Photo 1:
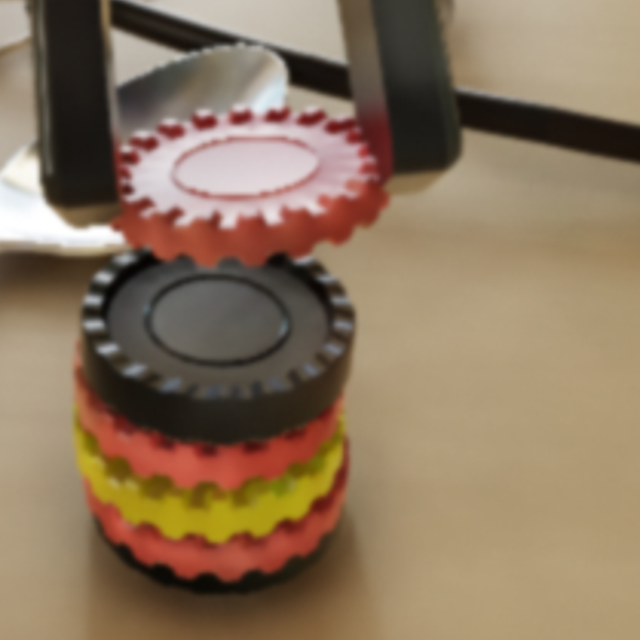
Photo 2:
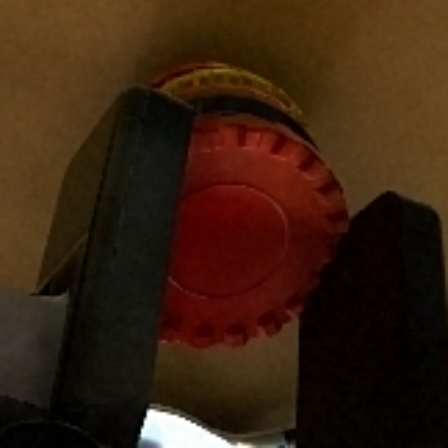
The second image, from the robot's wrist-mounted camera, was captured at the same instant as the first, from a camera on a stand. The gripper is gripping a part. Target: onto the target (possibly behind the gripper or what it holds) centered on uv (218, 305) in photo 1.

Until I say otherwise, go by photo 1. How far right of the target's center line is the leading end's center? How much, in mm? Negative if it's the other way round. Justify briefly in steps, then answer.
Leading end at [248, 198], target at [218, 305]
Gap along the axis ≈ 14.3 mm
Pushed straight on, it lands at [242, 306]
Its miss has a component of 23.5 px right
Scale that way ≈ 8.64 px/mm
Offset = 23.5 / 8.64 = 2.7 mm
=> 2.7

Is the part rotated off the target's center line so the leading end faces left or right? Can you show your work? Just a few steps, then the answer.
Leading end at [248, 198]
10 mm back along its center line: [241, 115]
If it were straight, that would be at [253, 119]
The difference has a component of 12.0 px left
At about 9.09 px/mm, that's 12.0 / 9.09 = 1.3 mm
Its back end leans asin(1.3 / 10) = 7° that way, so its leading end points right
=> Right

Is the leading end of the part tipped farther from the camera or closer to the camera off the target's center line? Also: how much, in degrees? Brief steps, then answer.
Leading end at [248, 198]
10 mm back along its center line: [241, 115]
If it were straight, that would be at [253, 119]
The difference has a component of 4.3 px farther from the camera
At about 4.2 px/mm, that's 4.3 / 4.2 = 1.0 mm
Its back end leans asin(1.0 / 10) = 6° that way, so its leading end points closer to the camera
=> 6° closer

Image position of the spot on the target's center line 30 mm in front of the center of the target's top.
[230, 70]

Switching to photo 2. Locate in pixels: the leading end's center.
[218, 227]

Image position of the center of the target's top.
[222, 202]

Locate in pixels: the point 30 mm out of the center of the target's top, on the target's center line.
[255, 285]

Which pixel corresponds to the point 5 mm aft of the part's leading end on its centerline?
[225, 246]

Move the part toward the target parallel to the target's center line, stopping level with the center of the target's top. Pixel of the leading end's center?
[206, 194]
